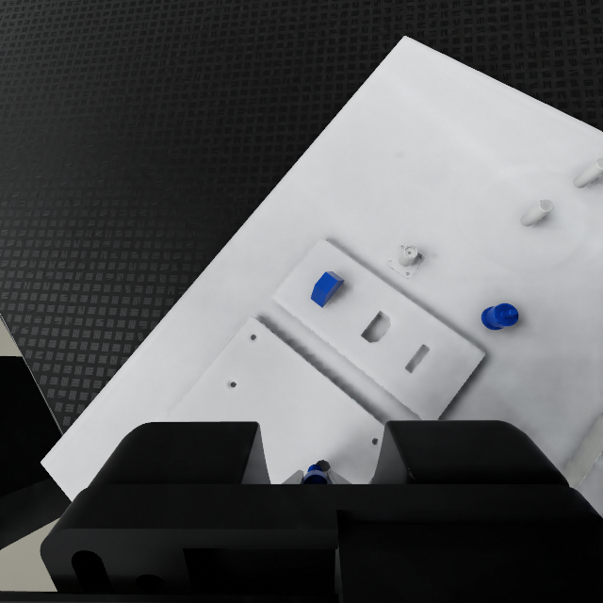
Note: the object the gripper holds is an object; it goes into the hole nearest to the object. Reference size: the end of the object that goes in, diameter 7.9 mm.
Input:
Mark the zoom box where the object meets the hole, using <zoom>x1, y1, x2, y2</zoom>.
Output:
<zoom>260, 420, 360, 520</zoom>
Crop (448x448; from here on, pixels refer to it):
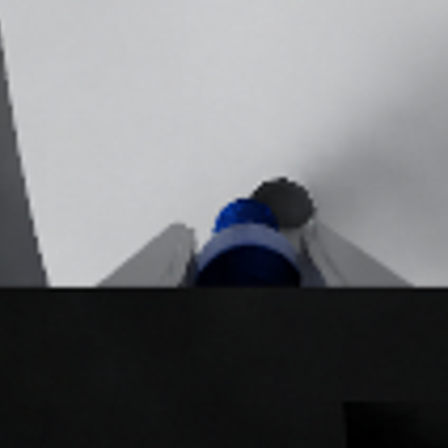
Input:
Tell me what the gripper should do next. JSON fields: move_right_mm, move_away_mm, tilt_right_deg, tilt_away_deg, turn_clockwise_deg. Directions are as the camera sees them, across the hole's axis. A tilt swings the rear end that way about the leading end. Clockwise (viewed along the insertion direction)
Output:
{"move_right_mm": 3.7, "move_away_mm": -1.2, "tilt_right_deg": -5, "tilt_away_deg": 4, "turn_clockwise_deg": 0}
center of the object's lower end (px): (246, 233)
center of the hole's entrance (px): (281, 217)
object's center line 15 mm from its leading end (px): (248, 273)
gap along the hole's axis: 5.3 mm
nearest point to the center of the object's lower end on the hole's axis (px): (278, 231)
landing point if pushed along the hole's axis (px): (249, 218)
